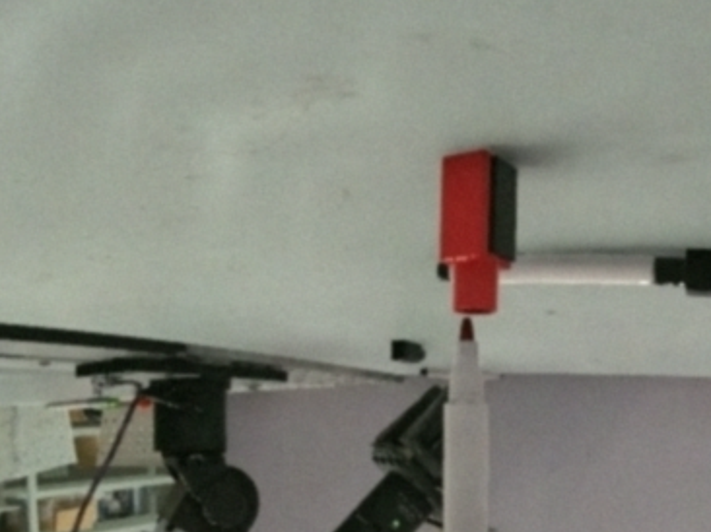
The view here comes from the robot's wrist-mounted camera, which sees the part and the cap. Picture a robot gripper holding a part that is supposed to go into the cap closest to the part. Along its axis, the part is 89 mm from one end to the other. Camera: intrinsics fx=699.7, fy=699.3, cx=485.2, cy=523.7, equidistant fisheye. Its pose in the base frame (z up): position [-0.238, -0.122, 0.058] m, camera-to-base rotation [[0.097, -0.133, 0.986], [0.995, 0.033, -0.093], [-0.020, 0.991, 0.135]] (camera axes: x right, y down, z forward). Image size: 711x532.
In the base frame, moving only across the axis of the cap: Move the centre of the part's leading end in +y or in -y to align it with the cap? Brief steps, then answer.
Move right ≈ 1.7 mm, along [0.12, 0.99, 0.00]
Move away from the camera ≈ -2.7 mm, along [0.99, -0.12, 0.00]
y: 1.7 × 0.99 + -2.7 × -0.12 = 2.0 mm
Final answer: +y

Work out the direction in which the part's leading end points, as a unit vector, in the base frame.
[0.00, -0.02, -1.00]

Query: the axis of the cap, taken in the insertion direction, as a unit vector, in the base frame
[0.00, 0.00, -1.00]

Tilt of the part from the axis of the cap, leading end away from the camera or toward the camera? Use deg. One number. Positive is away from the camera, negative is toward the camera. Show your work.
If it were straight, the part would be seen about 81° from end-on
It's seen about 81° from end-on
Its back end leans 81 - 81 = 0°
Final answer: 0
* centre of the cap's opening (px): (475, 311)
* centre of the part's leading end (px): (466, 317)
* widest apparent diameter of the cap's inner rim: 36 px
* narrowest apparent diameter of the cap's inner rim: 6 px
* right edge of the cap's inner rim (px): (493, 311)
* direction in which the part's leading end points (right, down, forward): [0.00, -0.99, -0.13]
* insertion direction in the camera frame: [0.02, -0.99, -0.14]
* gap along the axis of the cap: 0.8 mm
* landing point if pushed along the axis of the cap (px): (466, 313)
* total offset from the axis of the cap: 3.2 mm
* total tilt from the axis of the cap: 1 degree
